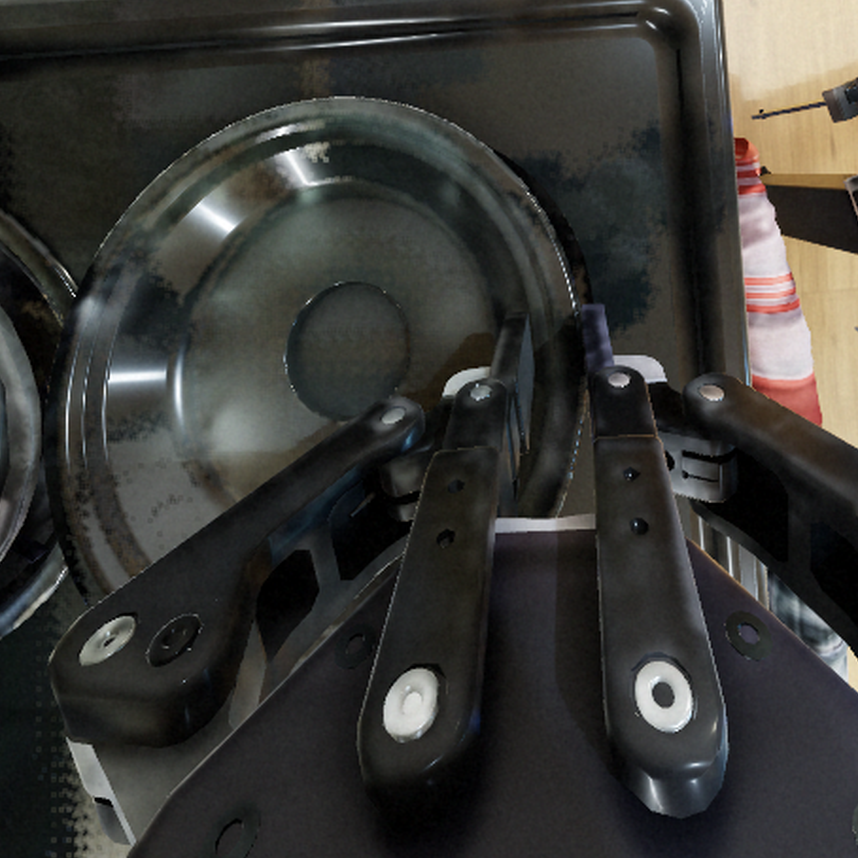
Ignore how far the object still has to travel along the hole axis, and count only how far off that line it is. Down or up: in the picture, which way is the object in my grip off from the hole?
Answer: down
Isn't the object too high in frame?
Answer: No
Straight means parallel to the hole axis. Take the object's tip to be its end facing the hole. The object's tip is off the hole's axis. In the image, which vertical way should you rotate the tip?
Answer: Up
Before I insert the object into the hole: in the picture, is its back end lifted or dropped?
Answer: Lifted
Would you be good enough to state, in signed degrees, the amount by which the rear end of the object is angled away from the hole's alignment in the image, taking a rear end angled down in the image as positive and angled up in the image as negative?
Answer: -17.4°
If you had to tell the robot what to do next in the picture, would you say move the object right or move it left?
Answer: I'd say move it right.
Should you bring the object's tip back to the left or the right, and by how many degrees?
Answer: The left, 6.5°
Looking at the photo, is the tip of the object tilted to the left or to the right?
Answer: To the right.
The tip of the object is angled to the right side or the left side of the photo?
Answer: It is angled to the right side.
